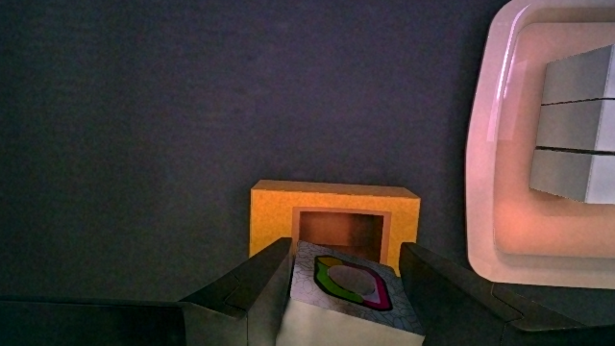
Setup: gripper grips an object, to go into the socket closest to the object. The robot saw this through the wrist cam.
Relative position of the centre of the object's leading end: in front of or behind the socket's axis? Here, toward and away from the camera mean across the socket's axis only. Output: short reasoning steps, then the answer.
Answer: Leading end at (337, 277), socket at (340, 237)
Gap along the axis ≈ 33.6 mm
Pushed straight in, it lands at (332, 245)
Its miss has a component of 6.0 px away from the viewer
Scale that way ≈ 1.94 px/mm
Offset = 6.0 / 1.94 = 3.1 mm
=> Behind

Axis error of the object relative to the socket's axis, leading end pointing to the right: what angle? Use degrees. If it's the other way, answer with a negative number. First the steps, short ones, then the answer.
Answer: Leading end at (337, 277)
30 mm back along its center line: (343, 332)
If it were straight, that would be at (345, 327)
The difference has a component of 2.2 px to the left
At about 3.44 px/mm, that's 2.2 / 3.44 = 0.6 mm
Its rear end leans asin(0.6 / 30) = 1° that way, so its leading end points to the right
=> +1

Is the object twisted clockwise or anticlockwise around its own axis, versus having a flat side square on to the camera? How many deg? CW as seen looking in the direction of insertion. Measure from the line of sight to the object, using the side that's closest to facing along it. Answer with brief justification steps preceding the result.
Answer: Across its leading end, its midline runs from (290, 264) to (383, 291)
Square to the camera, that would run from (288, 282) to (386, 272)
So it's rolled about 24° clockwise
=> 24° clockwise

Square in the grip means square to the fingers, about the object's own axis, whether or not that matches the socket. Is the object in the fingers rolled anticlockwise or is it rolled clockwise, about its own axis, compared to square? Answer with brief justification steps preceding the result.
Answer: Across its leading end, its midline runs from (290, 264) to (383, 291)
Square in the fingers, that would run from (288, 275) to (386, 280)
So it's rolled about 15° clockwise
=> Clockwise

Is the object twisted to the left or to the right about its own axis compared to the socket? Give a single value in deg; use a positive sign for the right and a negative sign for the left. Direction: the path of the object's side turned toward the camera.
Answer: +14

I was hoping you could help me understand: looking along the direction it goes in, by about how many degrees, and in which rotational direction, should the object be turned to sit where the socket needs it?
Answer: 14° counterclockwise

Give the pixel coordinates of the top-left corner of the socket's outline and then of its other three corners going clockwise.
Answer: (299, 210), (384, 214), (379, 264), (297, 259)

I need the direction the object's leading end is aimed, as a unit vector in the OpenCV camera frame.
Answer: [0.03, -0.19, 0.98]

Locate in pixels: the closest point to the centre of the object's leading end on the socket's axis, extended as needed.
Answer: (347, 268)
